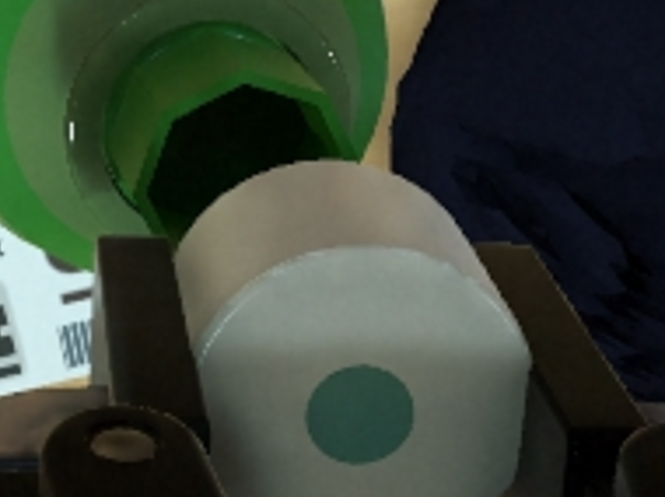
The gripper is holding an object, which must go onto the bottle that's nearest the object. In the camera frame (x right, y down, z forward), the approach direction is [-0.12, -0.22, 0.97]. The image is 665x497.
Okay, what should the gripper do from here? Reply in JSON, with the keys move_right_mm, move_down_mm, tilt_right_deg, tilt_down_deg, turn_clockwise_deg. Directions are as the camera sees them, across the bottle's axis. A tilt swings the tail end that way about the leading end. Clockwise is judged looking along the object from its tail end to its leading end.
{"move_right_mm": -1.9, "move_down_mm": -4.9, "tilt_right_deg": 6, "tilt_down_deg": -2, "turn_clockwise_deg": 0}
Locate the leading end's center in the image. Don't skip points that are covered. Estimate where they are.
(319, 306)
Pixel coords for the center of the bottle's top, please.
(248, 182)
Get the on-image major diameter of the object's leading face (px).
319 px
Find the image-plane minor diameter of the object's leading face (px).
288 px
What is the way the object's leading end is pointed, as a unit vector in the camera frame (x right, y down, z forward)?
[-0.02, -0.26, 0.96]
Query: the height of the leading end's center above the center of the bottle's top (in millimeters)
21.2 mm
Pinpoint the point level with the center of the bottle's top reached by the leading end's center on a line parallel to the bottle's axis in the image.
(264, 226)
